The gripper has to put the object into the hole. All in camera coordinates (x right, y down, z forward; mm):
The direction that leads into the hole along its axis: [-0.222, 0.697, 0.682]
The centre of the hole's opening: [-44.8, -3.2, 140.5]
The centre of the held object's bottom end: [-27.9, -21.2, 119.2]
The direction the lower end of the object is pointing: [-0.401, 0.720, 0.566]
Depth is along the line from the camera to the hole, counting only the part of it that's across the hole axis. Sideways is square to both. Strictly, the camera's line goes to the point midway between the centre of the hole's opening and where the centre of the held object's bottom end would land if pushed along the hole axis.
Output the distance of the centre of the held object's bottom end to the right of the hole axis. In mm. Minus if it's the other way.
9.7

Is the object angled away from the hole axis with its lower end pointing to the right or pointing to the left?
left

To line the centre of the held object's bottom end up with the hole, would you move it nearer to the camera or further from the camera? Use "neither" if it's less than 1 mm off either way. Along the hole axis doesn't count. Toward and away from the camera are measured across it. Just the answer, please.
further

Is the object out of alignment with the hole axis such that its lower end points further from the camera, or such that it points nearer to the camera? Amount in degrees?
nearer, 4°
